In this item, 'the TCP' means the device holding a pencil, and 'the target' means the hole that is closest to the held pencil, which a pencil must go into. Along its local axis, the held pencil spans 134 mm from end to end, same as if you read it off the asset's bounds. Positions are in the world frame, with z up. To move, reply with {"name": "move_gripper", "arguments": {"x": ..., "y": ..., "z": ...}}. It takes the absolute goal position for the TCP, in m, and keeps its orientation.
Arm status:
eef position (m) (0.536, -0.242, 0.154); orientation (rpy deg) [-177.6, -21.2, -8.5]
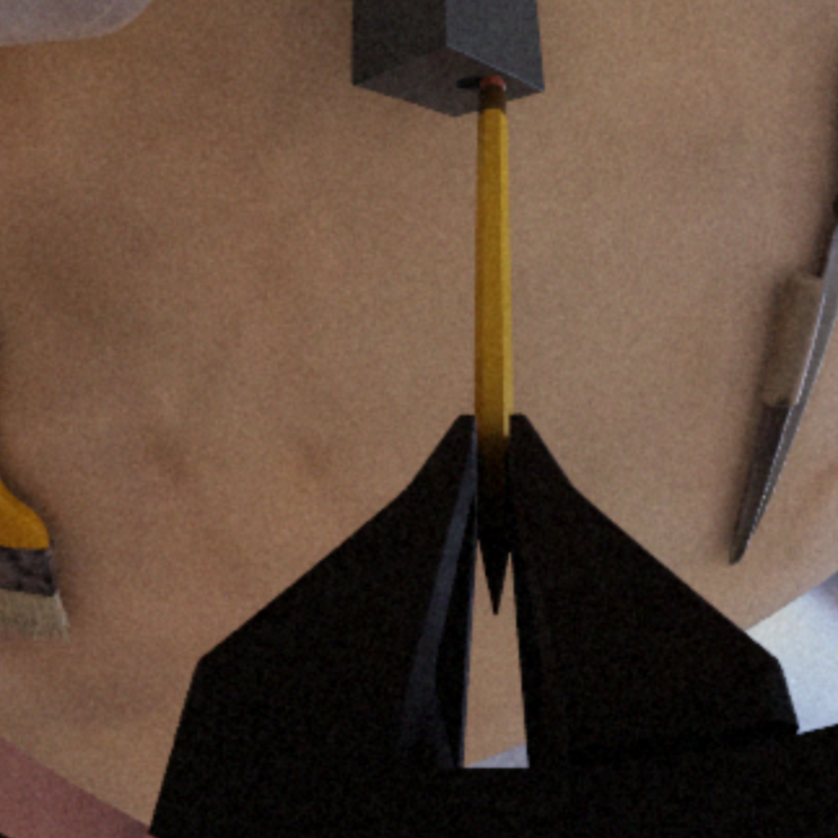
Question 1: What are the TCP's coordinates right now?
(0.536, -0.242, 0.154)

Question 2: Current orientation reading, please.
[-177.6, -21.2, -8.5]
